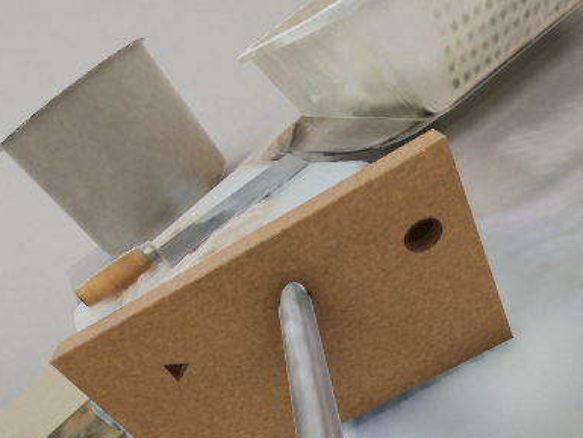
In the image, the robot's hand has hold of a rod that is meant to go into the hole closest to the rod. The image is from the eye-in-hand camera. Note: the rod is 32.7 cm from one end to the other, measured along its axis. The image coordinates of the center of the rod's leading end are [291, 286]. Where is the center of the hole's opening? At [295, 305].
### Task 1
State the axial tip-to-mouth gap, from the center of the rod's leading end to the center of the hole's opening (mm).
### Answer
2.1 mm
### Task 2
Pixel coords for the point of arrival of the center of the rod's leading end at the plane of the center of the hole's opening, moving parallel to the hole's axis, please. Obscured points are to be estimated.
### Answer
[291, 284]
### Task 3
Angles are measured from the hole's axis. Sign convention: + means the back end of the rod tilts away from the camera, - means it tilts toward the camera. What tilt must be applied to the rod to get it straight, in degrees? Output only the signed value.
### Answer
-10
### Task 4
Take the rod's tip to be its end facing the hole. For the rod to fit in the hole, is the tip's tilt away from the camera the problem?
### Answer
No
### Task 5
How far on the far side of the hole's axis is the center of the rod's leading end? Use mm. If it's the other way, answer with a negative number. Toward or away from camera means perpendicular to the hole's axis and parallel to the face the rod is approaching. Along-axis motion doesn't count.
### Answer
-10.4
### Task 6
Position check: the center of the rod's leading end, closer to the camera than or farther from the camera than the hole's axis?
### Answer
Closer
